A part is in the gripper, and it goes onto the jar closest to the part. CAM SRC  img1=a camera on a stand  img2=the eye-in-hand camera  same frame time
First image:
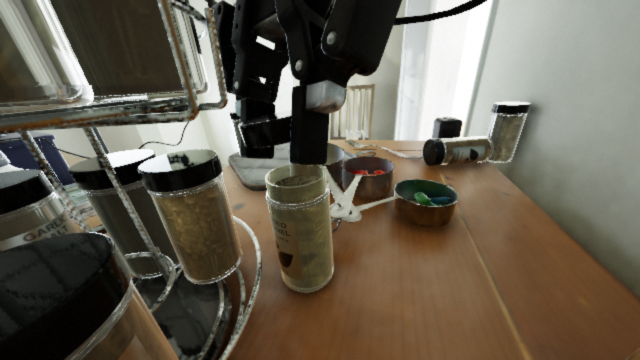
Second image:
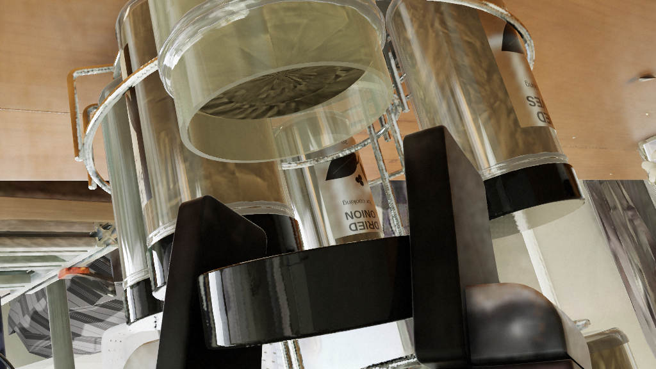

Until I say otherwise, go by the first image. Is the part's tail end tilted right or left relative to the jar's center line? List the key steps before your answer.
Leading end at (282, 136)
10 mm back along its center line: (278, 119)
If it were straight, that would be at (280, 119)
The difference has a component of 2.0 px left
At about 1.73 px/mm, that's 2.0 / 1.73 = 1.2 mm
Its tail end leans asin(1.2 / 10) = 7° that way, so its leading end points right
=> Left
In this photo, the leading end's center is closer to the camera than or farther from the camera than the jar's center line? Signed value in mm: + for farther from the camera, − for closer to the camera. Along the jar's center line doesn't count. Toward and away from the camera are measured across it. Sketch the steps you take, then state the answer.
The first image: leading end at (282, 136), jar at (295, 173)
The second image: leading end at (322, 257), jar at (289, 119)
Let g be the gap along the axis, d the offset away from the first image's camera, and s the offset to the right in the first image
s ≈ -5.1 mm
In the first image it looks 23.3 mm out along the axis: 0.92 g + 0.39 d + 0.01 s = 23.3
In the second image it looks -0.2 mm across the axis (right is positive): -0.98 d + 0.2 s = -0.2
Solving: g = 25.7 mm, d = -0.8 mm
=> -0.8
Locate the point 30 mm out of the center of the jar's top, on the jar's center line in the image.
(289, 128)
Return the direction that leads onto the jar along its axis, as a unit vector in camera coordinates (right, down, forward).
[0.07, 0.90, 0.43]
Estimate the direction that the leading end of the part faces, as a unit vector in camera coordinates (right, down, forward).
[0.19, 0.90, 0.39]
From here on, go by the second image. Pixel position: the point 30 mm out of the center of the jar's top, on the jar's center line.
(327, 276)
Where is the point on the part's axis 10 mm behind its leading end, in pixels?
(331, 312)
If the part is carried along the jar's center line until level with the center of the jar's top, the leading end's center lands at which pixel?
(291, 130)
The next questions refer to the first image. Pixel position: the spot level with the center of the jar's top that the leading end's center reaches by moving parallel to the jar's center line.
(288, 175)
